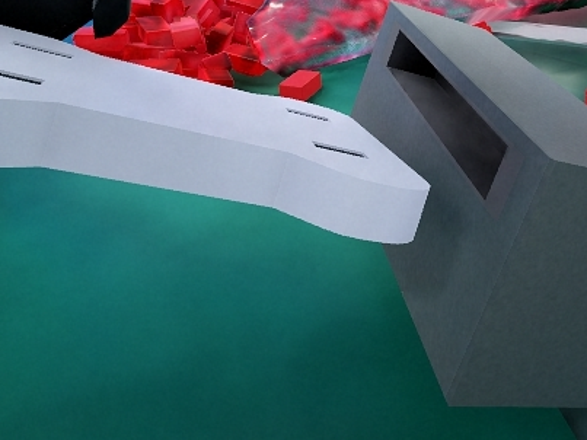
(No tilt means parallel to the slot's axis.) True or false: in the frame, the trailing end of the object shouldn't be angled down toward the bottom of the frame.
False
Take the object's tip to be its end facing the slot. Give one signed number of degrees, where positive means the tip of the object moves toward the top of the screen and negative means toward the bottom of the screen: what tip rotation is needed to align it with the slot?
2
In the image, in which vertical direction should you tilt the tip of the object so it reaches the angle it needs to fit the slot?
Up
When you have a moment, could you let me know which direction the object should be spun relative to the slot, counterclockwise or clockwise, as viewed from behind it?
Clockwise
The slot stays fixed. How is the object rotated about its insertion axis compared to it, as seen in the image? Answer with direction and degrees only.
counterclockwise 12 degrees
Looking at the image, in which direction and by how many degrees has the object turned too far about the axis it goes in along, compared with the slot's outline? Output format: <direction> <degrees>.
counterclockwise 12
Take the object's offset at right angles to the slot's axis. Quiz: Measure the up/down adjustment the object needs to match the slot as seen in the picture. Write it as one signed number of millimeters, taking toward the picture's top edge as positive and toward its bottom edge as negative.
+17 mm
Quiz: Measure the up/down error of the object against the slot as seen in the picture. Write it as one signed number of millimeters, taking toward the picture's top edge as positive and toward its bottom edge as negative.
-17 mm
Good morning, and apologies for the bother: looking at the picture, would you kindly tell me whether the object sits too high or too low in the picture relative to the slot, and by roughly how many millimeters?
Too low, by 17 mm
